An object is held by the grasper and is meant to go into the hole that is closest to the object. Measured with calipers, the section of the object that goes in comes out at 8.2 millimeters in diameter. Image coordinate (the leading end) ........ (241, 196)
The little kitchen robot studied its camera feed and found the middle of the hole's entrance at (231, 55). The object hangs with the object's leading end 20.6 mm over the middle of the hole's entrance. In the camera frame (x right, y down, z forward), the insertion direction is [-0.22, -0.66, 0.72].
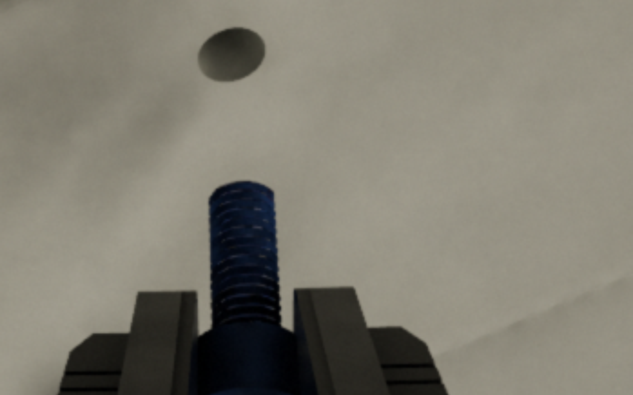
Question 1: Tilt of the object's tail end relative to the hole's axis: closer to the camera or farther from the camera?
farther
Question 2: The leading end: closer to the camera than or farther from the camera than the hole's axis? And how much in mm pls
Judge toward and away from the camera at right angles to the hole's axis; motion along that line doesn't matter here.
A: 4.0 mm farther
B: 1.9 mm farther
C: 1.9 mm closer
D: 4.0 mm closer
A
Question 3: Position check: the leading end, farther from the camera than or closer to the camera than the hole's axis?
farther
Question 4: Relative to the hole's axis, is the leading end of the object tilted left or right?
right
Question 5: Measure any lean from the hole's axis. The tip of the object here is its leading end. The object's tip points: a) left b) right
b
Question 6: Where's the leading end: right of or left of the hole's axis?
left
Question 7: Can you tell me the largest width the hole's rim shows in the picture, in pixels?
67 px
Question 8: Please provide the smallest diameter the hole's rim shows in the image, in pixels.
50 px
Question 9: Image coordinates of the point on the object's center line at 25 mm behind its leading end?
(247, 382)
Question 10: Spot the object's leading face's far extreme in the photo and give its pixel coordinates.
(249, 213)
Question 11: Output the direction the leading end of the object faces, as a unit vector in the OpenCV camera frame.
[-0.01, -0.81, 0.58]
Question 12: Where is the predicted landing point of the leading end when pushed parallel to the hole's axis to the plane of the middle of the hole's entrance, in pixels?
(205, 88)
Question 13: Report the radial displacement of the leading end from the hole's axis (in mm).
6.3 mm
